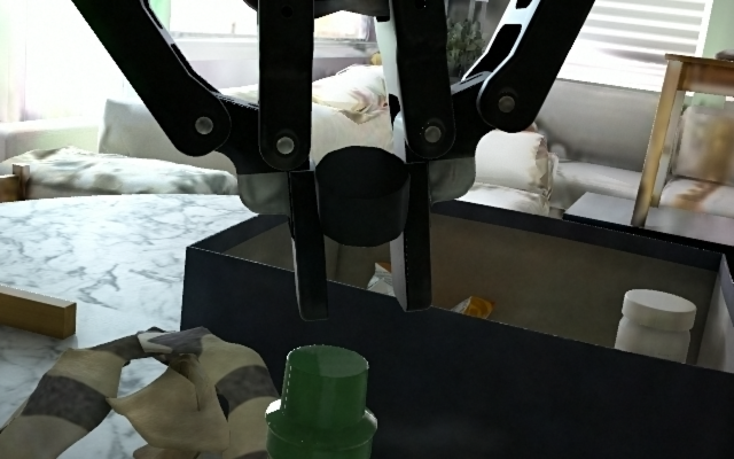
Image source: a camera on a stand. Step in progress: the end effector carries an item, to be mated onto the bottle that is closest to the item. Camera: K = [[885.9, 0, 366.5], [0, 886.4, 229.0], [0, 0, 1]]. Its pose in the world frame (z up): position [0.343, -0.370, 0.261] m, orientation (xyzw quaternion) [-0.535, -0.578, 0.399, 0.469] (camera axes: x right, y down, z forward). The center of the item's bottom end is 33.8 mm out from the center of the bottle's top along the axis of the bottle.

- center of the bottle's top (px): (327, 360)
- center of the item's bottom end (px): (361, 219)
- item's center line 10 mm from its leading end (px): (362, 186)
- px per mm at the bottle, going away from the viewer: 1.6
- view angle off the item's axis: 51°
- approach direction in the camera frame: [-0.12, 0.96, 0.24]
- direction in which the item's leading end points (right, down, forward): [-0.03, 0.77, 0.63]
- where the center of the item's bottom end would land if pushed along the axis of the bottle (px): (346, 347)
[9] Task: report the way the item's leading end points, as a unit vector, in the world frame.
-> [-0.43, 0.08, -0.90]
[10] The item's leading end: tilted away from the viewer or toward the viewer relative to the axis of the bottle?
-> away
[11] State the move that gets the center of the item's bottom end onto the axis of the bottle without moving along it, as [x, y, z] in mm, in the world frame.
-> [9.9, -4.4, 0.0]
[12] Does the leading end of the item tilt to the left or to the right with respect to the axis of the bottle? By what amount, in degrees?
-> 4° right
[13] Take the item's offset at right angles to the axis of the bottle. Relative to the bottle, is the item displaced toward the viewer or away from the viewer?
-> Away from the viewer
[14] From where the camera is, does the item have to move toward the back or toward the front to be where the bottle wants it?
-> front
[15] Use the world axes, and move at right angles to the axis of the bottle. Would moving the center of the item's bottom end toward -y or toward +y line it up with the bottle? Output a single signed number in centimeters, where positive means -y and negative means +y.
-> +0.44
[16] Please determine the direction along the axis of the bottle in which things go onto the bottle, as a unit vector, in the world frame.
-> [0.00, 0.00, -1.00]
